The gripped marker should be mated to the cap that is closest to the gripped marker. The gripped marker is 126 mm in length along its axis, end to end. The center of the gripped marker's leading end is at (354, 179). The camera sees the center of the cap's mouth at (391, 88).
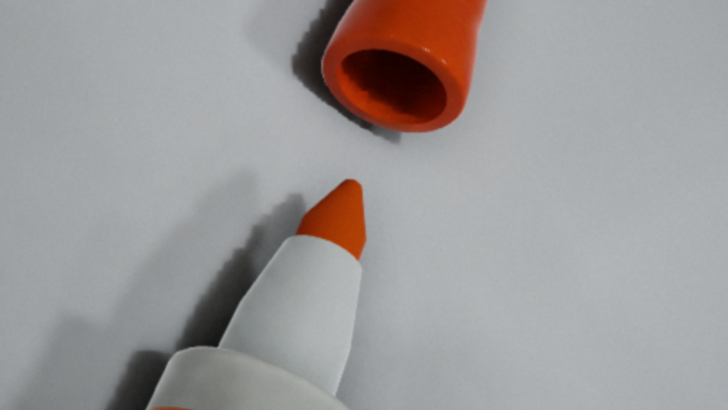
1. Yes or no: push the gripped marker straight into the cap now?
Yes. It's lined up and straight, so guide it straight in.
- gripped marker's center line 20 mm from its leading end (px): (273, 376)
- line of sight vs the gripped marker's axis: 59.2°
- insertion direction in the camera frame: [0.32, -0.81, 0.50]
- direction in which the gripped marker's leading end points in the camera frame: [0.34, -0.80, 0.50]
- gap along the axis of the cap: 12.2 mm
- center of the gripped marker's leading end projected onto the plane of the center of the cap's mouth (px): (392, 77)
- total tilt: 1.6°
